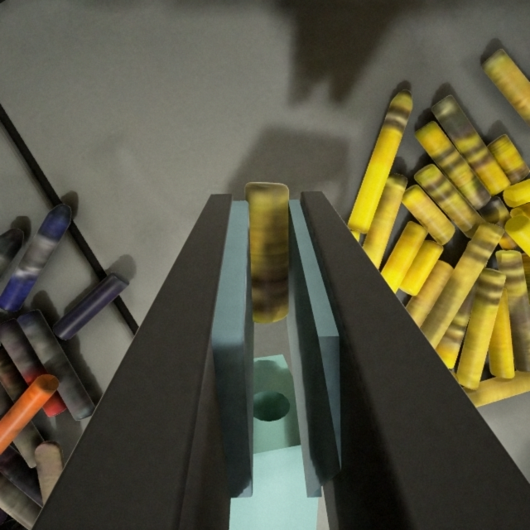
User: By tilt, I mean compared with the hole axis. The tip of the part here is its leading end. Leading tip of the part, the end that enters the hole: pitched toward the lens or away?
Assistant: Toward the lens
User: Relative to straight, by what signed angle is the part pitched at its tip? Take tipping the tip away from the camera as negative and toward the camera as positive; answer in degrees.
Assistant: +6°
